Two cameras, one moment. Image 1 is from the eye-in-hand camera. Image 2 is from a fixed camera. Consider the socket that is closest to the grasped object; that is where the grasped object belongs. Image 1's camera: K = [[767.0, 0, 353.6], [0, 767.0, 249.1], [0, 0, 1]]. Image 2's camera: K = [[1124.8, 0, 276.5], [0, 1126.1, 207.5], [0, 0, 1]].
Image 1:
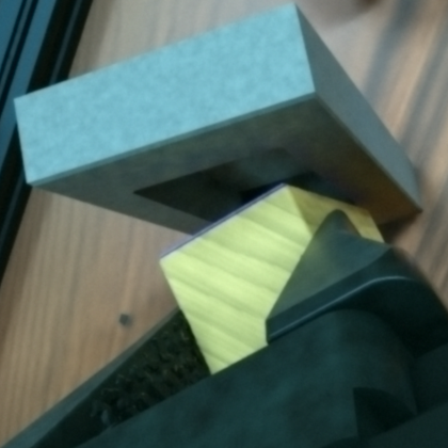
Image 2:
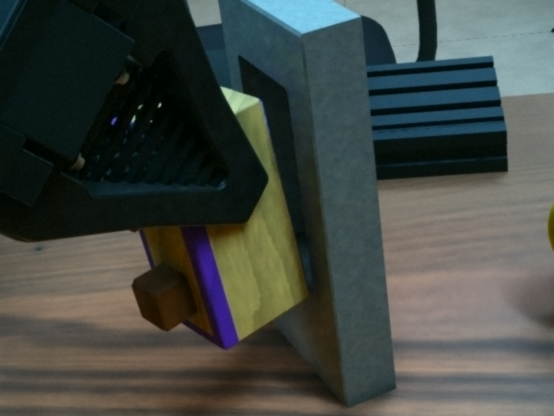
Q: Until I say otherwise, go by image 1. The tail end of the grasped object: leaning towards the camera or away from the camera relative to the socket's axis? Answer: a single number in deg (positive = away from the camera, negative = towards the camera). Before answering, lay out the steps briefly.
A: Leading end at [276, 228]
10 mm back along its center line: [295, 265]
If it were straight, that would be at [285, 269]
The difference has a component of 0.0 px towards the camera
At about 0.73 px/mm, that's 0.0 / 0.73 = 0.0 mm
Its tail end leans asin(0.0 / 10) = 0° that way
=> 0
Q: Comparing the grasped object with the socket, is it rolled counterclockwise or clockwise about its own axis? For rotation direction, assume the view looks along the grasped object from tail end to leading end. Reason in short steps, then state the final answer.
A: Across its leading end, its midline runs from [222, 259] to [333, 195]
Matched to the socket, that would run from [220, 259] to [334, 196]
So it's rolled about 3° counterclockwise
=> Counterclockwise
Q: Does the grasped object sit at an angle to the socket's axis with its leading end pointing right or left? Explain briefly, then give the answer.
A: Leading end at [276, 228]
10 mm back along its center line: [295, 265]
If it were straight, that would be at [285, 269]
The difference has a component of 10.2 px right
At about 4.29 px/mm, that's 10.2 / 4.29 = 2.4 mm
Its tail end leans asin(2.4 / 10) = 14° that way, so its leading end points left
=> Left
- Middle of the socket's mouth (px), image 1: [262, 199]
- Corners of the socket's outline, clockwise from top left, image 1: [129, 192], [280, 146], [359, 205], [249, 236]
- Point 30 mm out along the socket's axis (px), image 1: [288, 323]
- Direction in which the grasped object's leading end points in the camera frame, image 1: [-0.45, -0.88, 0.15]
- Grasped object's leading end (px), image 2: [255, 187]
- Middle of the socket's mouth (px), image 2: [275, 174]
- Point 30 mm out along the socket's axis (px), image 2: [179, 207]
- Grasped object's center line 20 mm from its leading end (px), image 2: [198, 219]
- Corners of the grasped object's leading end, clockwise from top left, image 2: [196, 75], [262, 97], [313, 296], [248, 263]
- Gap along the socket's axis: 7.5 mm
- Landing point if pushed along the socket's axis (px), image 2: [278, 179]
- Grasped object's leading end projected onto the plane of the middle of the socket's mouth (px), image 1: [270, 198]
